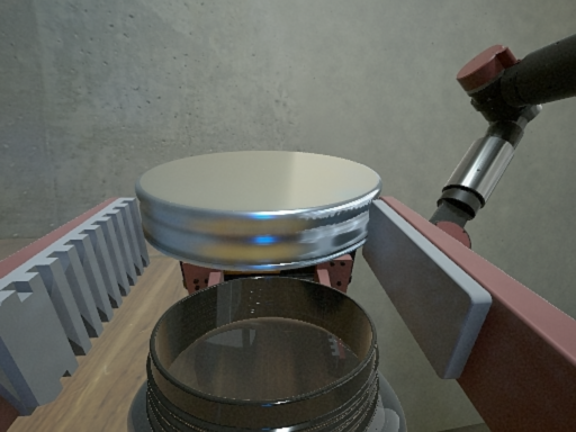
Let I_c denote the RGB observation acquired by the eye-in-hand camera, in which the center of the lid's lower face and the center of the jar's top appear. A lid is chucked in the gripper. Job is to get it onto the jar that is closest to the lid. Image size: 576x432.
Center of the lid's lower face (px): (265, 209)
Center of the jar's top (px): (266, 315)
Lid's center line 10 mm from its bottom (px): (265, 184)
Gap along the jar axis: 37.3 mm
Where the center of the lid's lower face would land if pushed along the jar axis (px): (265, 301)
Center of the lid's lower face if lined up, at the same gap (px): (267, 214)
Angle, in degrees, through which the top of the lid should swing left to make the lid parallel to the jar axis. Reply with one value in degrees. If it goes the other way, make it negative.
-1
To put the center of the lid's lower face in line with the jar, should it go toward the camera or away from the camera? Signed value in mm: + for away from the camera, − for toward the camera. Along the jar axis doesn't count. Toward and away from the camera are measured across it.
-11.1
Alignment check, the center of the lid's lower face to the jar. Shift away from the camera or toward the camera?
Toward
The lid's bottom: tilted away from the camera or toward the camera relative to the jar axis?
Away
